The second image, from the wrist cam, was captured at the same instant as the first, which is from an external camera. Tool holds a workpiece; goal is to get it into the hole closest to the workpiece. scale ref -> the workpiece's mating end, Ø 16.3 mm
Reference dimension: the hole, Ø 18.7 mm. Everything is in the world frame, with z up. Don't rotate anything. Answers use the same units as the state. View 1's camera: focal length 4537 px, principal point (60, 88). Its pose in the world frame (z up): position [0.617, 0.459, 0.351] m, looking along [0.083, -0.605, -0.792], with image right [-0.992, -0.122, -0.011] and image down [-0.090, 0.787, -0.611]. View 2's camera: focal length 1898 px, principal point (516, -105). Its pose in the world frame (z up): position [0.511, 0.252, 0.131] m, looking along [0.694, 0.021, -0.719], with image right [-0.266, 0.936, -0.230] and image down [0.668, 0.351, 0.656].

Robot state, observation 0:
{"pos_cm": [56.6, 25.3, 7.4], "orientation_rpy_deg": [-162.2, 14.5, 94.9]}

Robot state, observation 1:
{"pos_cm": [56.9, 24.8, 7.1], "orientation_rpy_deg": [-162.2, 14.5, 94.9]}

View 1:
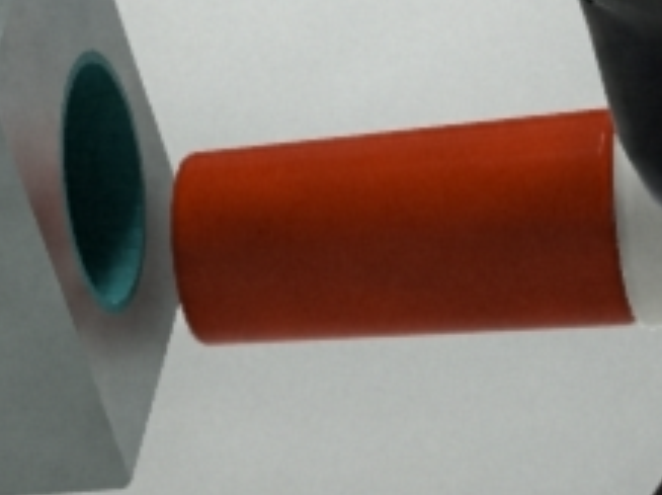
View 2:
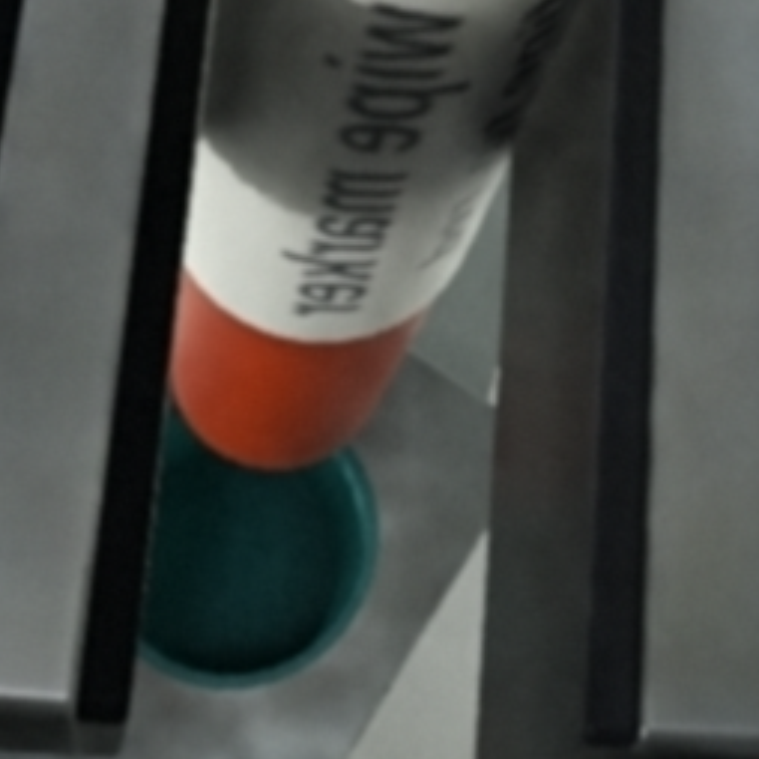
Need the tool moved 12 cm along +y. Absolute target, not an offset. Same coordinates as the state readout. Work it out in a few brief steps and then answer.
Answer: Now at [56.9, 24.8, 7.1]
Move by [0.0, 12.0, 0.0]
x: 56.9 + 0.0 = 56.9
y: 24.8 + 12.0 = 36.8
z: 7.1 + 0.0 = 7.1
Answer: [56.9, 36.8, 7.1]
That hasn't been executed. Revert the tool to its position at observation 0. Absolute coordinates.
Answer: [56.6, 25.3, 7.4]
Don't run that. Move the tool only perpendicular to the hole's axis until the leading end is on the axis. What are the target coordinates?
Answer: [57.3, 24.9, 8.2]
